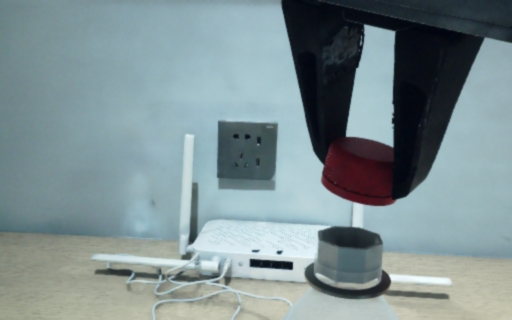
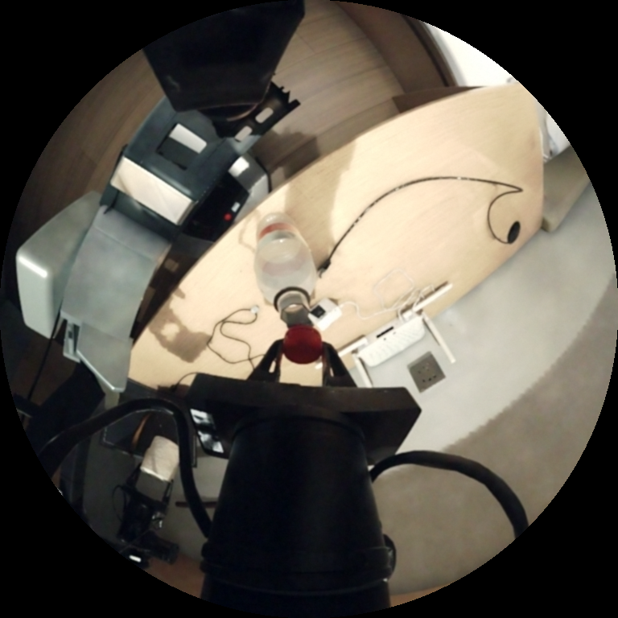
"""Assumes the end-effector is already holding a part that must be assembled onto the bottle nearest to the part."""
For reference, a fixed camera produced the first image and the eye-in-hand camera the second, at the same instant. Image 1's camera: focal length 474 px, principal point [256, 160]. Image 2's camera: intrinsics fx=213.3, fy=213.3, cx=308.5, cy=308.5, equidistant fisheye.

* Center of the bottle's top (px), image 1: [349, 236]
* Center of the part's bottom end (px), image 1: [358, 187]
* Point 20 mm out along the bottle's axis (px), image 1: [353, 186]
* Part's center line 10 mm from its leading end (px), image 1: [364, 165]
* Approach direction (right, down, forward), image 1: [-0.02, 0.98, 0.20]
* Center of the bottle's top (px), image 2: [294, 314]
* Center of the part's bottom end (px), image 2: [302, 338]
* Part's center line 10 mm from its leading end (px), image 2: [302, 347]
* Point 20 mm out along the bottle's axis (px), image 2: [299, 332]
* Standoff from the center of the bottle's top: 17 mm
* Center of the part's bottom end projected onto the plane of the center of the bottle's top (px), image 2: [299, 323]
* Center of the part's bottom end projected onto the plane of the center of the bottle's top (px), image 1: [355, 227]
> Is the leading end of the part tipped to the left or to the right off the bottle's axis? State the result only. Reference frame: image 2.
Right
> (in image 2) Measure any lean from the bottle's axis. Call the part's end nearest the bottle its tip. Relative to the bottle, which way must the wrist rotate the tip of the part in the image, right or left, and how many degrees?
Left, 12 degrees
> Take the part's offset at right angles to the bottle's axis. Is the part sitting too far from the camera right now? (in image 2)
Yes
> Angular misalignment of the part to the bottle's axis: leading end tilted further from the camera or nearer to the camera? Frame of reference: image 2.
Further
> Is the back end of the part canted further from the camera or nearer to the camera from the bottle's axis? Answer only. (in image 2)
Nearer
